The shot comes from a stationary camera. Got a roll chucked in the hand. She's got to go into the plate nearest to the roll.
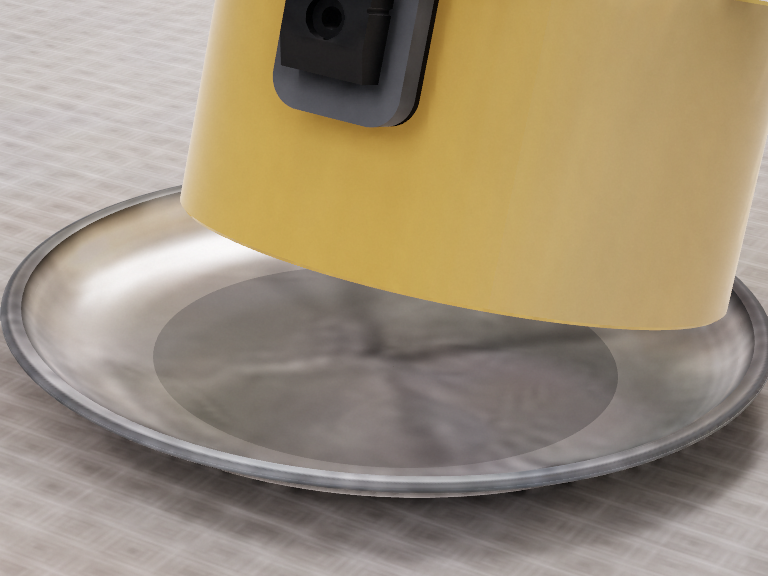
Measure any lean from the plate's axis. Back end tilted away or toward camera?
away
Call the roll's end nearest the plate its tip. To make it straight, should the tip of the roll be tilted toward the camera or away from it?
The tip should be tilted 12° away from the camera.
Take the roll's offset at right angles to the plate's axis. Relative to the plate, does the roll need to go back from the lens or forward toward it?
Back from the lens, 7.2 mm.
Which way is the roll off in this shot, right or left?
It's off to the right.
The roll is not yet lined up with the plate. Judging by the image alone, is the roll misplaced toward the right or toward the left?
Toward the right
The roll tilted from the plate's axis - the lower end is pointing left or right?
Left
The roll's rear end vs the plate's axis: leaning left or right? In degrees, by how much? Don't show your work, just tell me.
Right, 8°
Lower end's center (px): [452, 251]
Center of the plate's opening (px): [389, 299]
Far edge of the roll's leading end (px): [444, 207]
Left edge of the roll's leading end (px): [180, 197]
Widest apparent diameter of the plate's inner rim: 733 px
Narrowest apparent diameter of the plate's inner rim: 297 px
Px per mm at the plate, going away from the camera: 2.2
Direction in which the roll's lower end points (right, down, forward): [-0.19, 0.96, 0.19]
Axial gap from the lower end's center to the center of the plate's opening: 13.1 mm
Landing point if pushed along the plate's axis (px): [448, 319]
